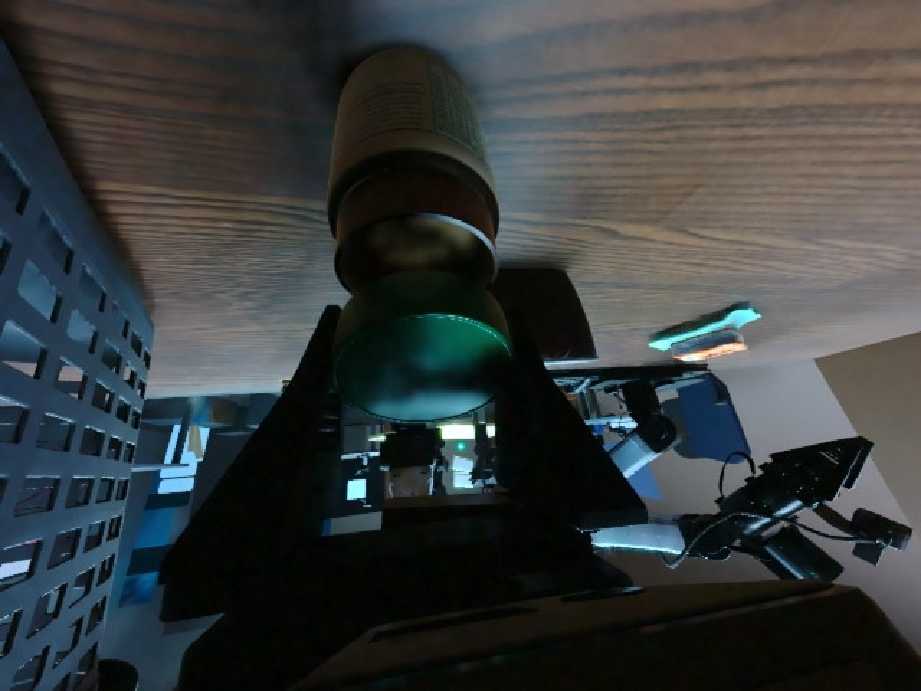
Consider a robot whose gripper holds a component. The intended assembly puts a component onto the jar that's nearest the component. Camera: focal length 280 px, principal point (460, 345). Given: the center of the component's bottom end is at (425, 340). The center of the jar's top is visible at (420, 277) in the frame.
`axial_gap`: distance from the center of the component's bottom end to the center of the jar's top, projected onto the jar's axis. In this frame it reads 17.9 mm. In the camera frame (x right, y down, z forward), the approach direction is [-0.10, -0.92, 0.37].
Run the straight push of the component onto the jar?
Not yet. Swing the component's tail end 20.0° to the far side, pivoting on its leading end. Shift the component 18.6 mm to the near side. Then guide it straight on.
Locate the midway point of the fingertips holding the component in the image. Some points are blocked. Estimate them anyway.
(424, 314)
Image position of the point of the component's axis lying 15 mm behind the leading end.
(426, 369)
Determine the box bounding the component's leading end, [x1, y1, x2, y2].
[337, 270, 505, 386]
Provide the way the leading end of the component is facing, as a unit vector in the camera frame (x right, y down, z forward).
[-0.12, -0.74, 0.66]
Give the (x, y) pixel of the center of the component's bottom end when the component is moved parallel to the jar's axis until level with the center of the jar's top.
(423, 302)
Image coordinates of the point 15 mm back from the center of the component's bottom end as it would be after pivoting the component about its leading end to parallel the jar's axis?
(427, 375)
